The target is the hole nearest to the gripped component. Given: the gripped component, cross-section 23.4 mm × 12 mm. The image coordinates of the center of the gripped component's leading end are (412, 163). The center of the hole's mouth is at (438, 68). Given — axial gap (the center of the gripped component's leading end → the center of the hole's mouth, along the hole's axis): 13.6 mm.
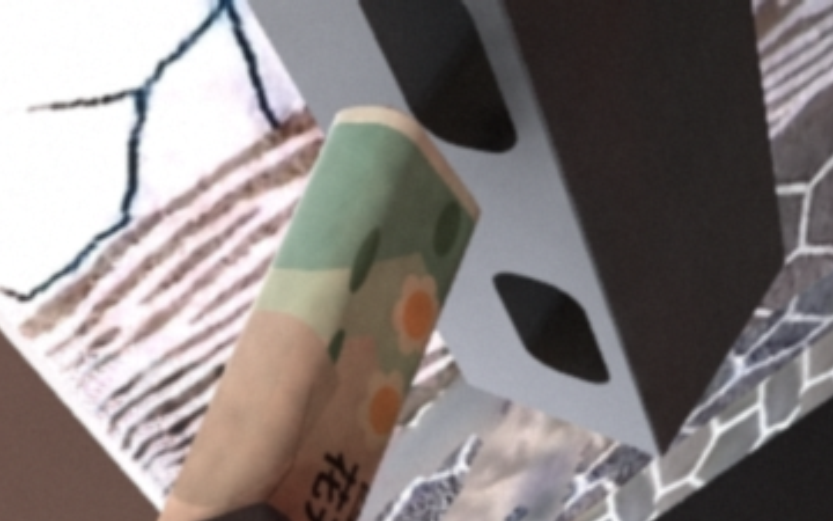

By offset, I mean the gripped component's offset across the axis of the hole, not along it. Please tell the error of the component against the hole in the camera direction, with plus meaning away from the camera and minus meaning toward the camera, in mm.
-3 mm
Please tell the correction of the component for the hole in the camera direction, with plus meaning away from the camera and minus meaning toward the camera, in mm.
+3 mm
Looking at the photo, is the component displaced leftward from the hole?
No
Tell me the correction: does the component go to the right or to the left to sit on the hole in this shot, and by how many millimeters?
To the left, 4 millimeters
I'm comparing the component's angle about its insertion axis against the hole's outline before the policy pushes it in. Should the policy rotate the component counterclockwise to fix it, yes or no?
No.
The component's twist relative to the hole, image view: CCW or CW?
CCW
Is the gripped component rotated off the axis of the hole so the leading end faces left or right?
Left
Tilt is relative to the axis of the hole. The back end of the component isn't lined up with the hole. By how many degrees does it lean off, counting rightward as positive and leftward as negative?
+12°
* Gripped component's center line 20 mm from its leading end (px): (351, 308)
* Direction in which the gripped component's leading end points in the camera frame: [0.38, -0.91, 0.18]
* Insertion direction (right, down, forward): [0.57, -0.80, 0.17]
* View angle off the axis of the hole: 59°
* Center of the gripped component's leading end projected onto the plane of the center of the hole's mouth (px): (472, 79)
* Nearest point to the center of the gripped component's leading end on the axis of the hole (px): (378, 150)
